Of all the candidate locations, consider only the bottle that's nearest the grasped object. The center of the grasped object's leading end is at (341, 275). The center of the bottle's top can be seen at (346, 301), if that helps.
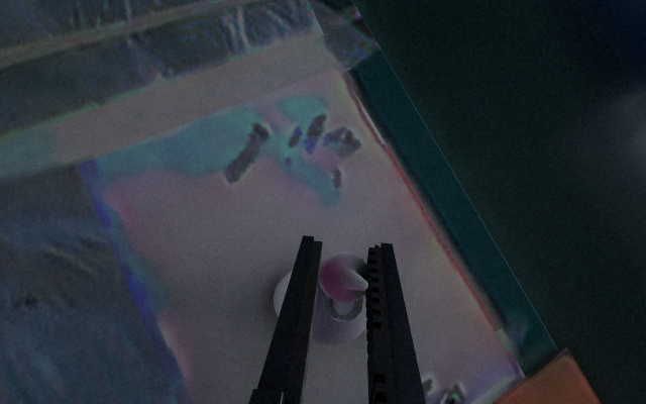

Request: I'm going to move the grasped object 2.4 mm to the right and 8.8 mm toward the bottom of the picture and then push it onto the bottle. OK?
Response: Not yet. Swing the grasped object's back end 5° to the right and 8° toward the top of the picture, pivoting on its leading end. Then make that move, and slide it straight on.
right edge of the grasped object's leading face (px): (364, 276)
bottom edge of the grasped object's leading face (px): (341, 300)
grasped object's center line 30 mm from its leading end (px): (357, 282)
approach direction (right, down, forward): [-0.18, 0.26, 0.95]
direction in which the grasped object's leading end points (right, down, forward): [-0.10, 0.14, 0.99]
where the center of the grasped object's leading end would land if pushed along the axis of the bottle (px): (339, 276)
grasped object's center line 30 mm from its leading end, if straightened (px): (366, 267)
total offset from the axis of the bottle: 9.2 mm
